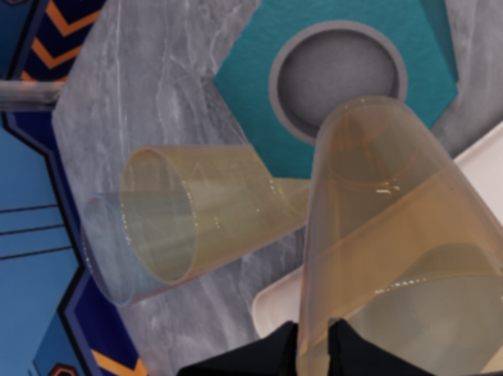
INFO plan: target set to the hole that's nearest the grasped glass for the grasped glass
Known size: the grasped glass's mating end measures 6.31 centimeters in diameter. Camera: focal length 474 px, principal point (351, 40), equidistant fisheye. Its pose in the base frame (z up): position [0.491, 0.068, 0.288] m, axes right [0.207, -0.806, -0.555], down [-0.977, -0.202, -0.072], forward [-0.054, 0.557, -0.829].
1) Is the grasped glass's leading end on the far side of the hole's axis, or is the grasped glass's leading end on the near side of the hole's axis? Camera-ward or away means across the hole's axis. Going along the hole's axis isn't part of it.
Far side

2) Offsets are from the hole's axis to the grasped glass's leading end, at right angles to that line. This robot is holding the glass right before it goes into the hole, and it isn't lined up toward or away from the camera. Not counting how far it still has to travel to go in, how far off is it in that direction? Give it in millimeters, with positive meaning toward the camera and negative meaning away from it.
-31.9 mm

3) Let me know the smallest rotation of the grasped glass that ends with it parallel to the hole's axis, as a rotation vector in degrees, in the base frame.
[-1, 1, 1]

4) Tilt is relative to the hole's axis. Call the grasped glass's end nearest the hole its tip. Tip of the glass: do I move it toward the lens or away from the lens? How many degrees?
Away from the lens, 2°

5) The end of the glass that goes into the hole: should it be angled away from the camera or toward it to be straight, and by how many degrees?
Away from the camera, 2°

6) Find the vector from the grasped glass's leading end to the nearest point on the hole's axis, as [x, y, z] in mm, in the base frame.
[24.0, 13.2, 19.1]

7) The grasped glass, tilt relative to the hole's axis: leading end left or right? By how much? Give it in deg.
Left, 1 deg

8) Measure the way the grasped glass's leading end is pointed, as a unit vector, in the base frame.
[0.22, 0.68, -0.70]

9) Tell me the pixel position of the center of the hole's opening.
(338, 88)

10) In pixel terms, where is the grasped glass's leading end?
(370, 143)

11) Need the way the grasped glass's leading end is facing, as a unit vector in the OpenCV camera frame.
[-0.11, -0.30, 0.95]

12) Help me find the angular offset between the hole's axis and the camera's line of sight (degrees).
23 deg

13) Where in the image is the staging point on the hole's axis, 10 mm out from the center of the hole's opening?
(339, 95)

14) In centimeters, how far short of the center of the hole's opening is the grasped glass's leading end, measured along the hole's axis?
1.08 cm

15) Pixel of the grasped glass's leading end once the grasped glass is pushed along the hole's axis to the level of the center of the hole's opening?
(367, 134)

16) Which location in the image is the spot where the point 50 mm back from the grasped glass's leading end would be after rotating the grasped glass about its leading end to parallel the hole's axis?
(384, 195)
